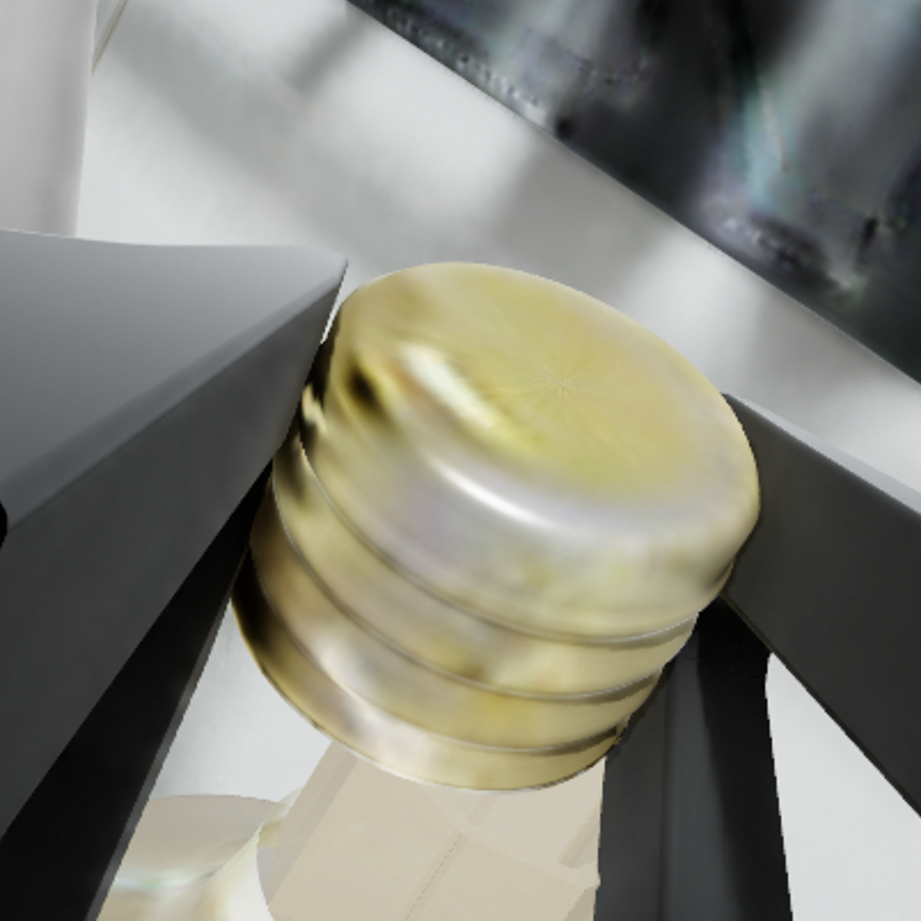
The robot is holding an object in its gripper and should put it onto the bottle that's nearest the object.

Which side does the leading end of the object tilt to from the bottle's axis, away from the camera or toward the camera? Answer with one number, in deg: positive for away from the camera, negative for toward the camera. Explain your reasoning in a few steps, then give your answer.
If it were straight, the object would be seen about 66° from end-on
It's seen about 49° from end-on
Its rear end leans 66 - 49 = 17° toward the camera, so its leading end points away from the camera
So: 17

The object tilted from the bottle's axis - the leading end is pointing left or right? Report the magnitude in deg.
right, 3 degrees

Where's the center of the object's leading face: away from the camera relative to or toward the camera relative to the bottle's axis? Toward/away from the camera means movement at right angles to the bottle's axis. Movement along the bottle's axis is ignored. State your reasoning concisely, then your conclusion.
Leading end at (440, 610), bottle at (512, 759)
Gap along the axis ≈ 6.9 mm
Pushed straight on, it lands at (386, 698)
Its miss has a component of 20.8 px toward the camera
Scale that way ≈ 7.73 px/mm
Offset = 20.8 / 7.73 = 2.7 mm
So: toward
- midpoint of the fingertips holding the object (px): (498, 407)
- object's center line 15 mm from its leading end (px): (535, 424)
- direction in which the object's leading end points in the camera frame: [-0.38, 0.78, 0.50]
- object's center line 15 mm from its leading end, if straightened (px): (566, 407)
